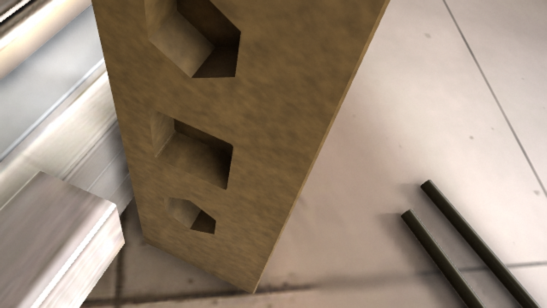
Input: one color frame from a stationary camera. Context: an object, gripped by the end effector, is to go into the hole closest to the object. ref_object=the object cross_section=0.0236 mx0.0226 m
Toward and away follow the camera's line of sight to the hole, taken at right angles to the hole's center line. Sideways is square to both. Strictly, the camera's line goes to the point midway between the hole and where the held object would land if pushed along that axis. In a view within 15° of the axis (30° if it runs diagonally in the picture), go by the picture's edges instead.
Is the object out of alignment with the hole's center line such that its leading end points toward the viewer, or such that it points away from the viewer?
Away
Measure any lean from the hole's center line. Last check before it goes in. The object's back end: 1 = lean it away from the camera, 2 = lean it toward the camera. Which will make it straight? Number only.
1
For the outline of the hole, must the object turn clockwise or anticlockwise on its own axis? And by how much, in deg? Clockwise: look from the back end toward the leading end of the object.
2 degrees clockwise
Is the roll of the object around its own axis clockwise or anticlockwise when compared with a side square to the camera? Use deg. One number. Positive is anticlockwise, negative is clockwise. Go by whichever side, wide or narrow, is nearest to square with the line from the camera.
27
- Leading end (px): [83, 209]
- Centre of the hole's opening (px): [190, 151]
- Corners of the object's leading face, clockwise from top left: [37, 169], [116, 204], [125, 244], [56, 213]
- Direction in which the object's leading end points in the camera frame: [0.35, -0.69, 0.64]
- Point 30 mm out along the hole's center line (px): [138, 227]
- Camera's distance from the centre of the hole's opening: 13.8 cm
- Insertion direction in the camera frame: [0.38, -0.72, 0.58]
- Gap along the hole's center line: 32.6 mm
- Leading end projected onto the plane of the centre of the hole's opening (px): [148, 129]
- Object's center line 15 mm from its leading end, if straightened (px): [46, 255]
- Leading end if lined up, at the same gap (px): [132, 235]
